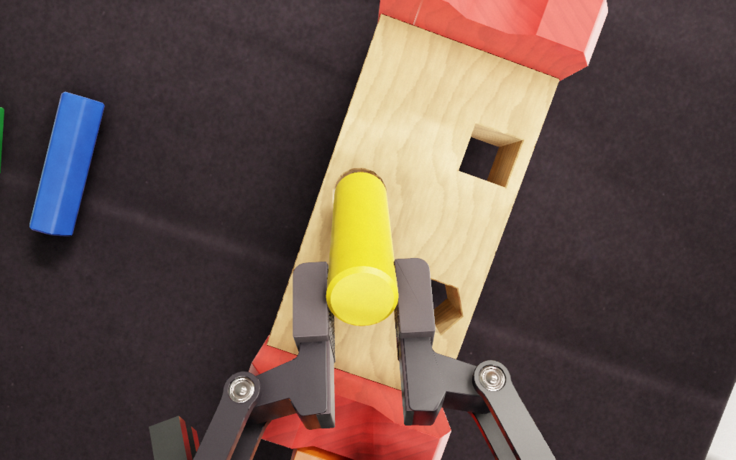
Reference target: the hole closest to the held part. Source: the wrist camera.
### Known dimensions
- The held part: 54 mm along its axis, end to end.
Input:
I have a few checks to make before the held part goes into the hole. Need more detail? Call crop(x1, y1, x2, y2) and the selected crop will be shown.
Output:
crop(250, 60, 500, 310)
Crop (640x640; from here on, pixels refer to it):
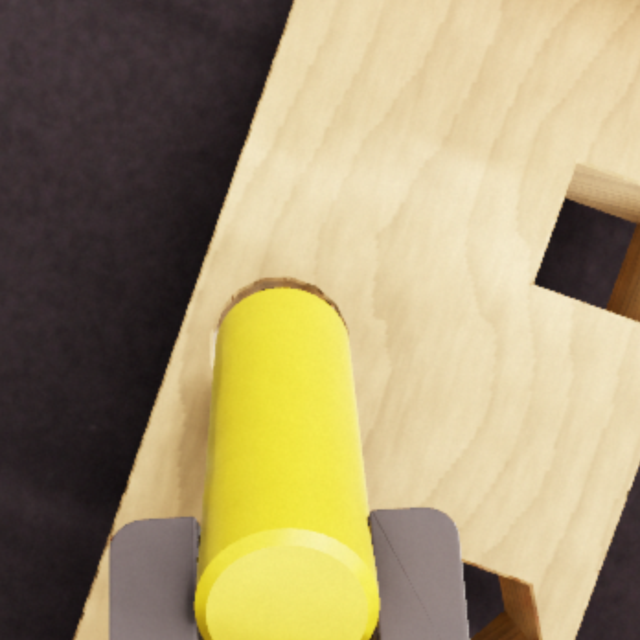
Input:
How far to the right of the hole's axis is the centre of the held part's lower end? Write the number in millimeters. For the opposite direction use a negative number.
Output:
0
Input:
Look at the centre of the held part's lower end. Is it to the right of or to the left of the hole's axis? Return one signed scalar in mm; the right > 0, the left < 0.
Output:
0
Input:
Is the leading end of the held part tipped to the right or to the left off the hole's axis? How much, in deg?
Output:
0°
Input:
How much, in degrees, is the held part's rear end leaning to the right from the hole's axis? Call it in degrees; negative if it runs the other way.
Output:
0
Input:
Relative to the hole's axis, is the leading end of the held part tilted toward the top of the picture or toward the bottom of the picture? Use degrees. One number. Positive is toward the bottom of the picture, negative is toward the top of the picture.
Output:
-24
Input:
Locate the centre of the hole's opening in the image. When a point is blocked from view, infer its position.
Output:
(280, 347)
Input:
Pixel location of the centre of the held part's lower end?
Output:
(282, 347)
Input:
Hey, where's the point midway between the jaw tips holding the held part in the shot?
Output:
(287, 567)
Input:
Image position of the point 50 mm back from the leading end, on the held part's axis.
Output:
(286, 587)
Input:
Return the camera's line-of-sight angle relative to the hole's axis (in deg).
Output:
1°
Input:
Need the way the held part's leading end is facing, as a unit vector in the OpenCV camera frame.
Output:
[-0.02, -0.47, 0.88]
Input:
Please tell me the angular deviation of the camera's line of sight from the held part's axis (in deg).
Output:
24°
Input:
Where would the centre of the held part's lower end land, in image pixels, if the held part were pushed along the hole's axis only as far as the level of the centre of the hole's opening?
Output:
(282, 346)
